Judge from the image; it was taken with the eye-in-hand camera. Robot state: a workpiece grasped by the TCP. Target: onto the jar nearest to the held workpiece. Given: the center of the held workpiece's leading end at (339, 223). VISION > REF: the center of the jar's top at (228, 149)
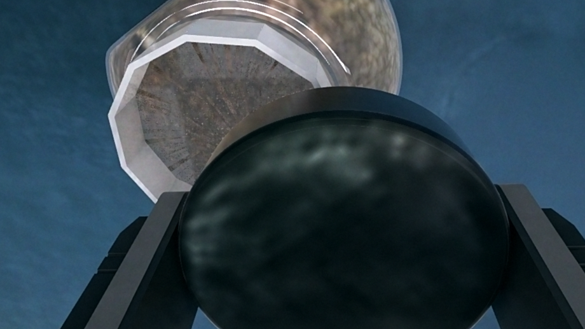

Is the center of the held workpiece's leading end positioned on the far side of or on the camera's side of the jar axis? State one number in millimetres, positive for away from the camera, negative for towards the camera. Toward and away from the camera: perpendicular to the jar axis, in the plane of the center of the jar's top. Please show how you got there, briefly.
Leading end at (339, 223), jar at (228, 149)
Gap along the axis ≈ 14.5 mm
Pushed straight on, it lands at (338, 183)
Its miss has a component of 15.1 px away from the camera
Scale that way ≈ 3.27 px/mm
Offset = 15.1 / 3.27 = 4.6 mm
Answer: 4.6
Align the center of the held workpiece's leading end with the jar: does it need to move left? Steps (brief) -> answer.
Leading end at (339, 223), jar at (228, 149)
Gap along the axis ≈ 14.5 mm
Pushed straight on, it lands at (338, 183)
Its miss has a component of 114.1 px right
Scale that way ≈ 4.04 px/mm
Offset = 114.1 / 4.04 = 28.2 mm
Answer: Yes
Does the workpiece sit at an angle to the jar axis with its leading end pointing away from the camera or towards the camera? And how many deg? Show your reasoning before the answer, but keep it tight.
If it were straight, the workpiece would be seen about 43° from end-on
It's seen about 36° from end-on
Its rear end leans 43 - 36 = 7° towards the camera, so its leading end points away from the camera
Answer: Away, 7°
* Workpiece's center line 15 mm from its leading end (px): (340, 270)
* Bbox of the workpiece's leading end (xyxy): [199, 86, 485, 321]
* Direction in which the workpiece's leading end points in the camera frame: [0.04, -0.46, 0.89]
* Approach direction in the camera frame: [0.03, -0.56, 0.82]
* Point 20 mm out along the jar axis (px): (206, 203)
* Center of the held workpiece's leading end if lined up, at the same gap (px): (213, 186)
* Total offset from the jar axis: 28.6 mm
